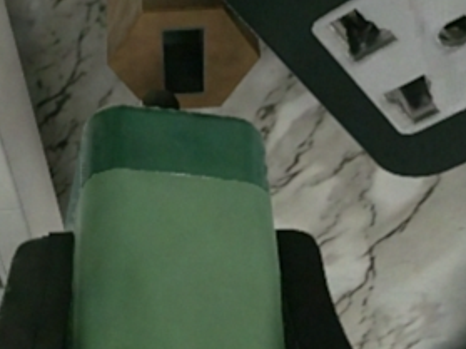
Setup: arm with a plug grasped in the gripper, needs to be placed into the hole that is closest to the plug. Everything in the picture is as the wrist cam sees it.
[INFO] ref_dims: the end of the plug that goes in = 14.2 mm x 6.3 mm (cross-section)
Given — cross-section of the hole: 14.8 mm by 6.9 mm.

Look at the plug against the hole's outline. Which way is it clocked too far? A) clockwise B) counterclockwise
A
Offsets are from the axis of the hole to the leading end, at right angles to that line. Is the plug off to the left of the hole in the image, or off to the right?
It's off to the left.
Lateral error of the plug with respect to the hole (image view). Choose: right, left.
Left
